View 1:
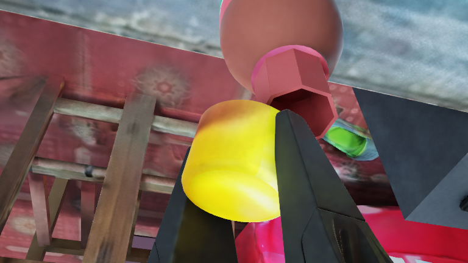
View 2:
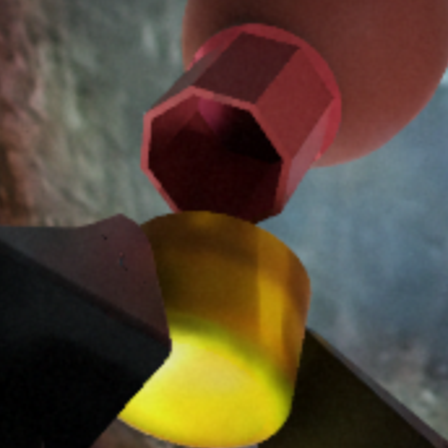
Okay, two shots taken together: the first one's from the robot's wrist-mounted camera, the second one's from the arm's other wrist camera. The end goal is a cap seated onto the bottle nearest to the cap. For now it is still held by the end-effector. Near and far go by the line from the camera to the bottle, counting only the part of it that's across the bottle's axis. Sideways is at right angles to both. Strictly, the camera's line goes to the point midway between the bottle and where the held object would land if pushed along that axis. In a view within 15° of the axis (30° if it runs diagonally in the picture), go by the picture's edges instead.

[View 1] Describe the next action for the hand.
Swing the cap's rear end 13.1° right and 5.5° towards the camera, pivoting on its leading end. Shift the cap 17 mm right and 4 mm away from the camera. Then push it straight on.
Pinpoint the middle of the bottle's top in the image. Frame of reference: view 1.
(298, 117)
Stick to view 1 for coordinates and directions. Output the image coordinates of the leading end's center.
(249, 130)
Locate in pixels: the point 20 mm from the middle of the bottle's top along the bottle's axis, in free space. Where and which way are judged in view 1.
(306, 158)
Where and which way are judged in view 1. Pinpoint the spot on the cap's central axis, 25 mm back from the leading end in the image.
(235, 193)
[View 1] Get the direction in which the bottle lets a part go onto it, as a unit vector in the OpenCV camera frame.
[-0.02, -0.68, 0.73]
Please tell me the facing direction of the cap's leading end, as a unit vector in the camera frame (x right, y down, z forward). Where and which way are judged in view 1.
[0.18, -0.76, 0.63]
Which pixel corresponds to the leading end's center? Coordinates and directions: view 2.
(214, 273)
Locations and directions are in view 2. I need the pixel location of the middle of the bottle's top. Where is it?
(212, 163)
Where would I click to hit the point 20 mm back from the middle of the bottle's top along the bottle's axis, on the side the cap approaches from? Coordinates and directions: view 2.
(162, 226)
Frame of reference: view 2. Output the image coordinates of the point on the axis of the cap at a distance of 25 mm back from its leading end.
(182, 388)
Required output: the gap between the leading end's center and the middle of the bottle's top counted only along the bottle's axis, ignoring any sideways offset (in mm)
7 mm
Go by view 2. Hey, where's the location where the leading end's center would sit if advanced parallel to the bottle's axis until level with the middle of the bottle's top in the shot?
(230, 250)
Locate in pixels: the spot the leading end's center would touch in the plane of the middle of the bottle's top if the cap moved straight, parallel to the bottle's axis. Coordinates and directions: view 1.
(247, 116)
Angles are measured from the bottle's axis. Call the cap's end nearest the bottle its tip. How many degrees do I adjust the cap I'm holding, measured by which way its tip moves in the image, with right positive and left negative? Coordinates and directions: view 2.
13.7°
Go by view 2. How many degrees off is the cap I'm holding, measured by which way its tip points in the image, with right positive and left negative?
-13.7°
